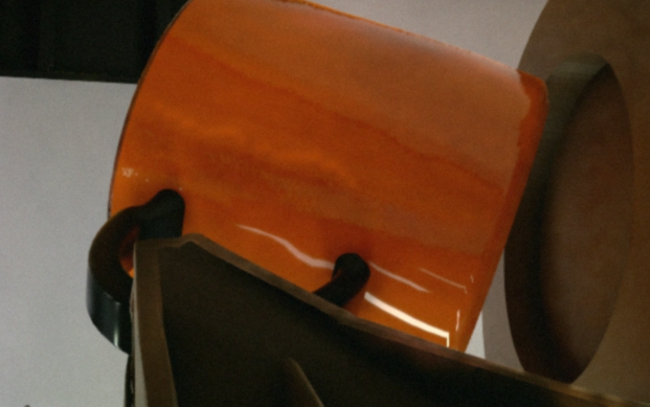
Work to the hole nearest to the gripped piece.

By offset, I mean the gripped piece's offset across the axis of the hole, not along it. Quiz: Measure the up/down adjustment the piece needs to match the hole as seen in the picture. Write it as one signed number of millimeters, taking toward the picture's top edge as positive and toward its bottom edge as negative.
+7 mm

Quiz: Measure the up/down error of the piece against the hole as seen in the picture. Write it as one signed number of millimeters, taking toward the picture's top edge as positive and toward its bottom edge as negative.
-7 mm

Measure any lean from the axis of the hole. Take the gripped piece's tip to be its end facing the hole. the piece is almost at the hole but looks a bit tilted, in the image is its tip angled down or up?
its tip is angled down.

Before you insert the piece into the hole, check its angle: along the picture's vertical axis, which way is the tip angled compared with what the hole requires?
Down

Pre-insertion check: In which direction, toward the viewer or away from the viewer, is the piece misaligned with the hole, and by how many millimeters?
Toward the viewer, 2 mm

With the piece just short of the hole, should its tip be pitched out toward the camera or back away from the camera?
Back away from the camera

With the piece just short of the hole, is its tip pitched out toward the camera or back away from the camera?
Out toward the camera

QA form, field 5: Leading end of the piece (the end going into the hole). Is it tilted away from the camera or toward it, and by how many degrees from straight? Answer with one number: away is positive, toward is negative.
-14°
